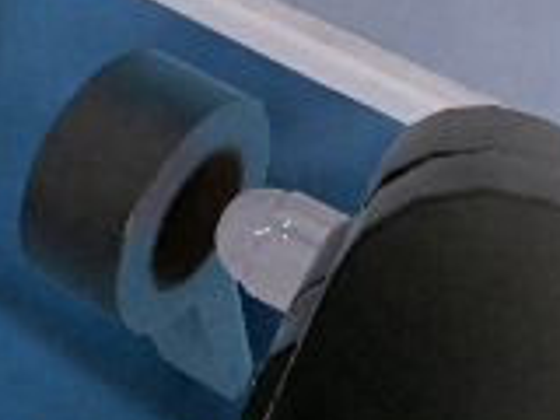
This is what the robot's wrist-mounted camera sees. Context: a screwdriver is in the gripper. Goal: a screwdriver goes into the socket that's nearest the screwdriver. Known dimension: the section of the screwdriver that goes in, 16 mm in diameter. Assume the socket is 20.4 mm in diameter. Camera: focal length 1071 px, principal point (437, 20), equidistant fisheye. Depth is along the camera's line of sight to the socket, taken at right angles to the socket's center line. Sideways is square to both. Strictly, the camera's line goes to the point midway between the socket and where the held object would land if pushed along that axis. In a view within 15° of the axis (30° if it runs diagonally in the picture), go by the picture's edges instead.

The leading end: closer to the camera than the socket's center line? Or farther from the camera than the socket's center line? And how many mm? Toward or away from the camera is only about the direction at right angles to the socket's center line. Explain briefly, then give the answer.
Leading end at (223, 216), socket at (198, 219)
Gap along the axis ≈ 1.7 mm
Pushed straight in, it lands at (213, 210)
Its miss has a component of 9.4 px farther from the camera
Scale that way ≈ 2.72 px/mm
Offset = 9.4 / 2.72 = 3.5 mm
Answer: Farther, 3.5 mm
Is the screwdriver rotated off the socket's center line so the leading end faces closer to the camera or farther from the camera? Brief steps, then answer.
If it were straight, the screwdriver would be seen about 68° from end-on
It's seen about 78° from end-on
Its tail end leans 78 - 68 = 10° farther from the camera, so its leading end points closer to the camera
Answer: Closer
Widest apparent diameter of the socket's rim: 146 px
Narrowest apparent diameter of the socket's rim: 58 px
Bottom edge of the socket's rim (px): (164, 283)
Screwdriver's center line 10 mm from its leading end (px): (284, 247)
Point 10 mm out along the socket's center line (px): (257, 251)
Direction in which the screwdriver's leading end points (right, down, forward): [-0.90, -0.42, 0.11]
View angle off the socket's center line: 67 degrees
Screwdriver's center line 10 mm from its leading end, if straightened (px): (281, 247)
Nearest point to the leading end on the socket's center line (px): (208, 224)
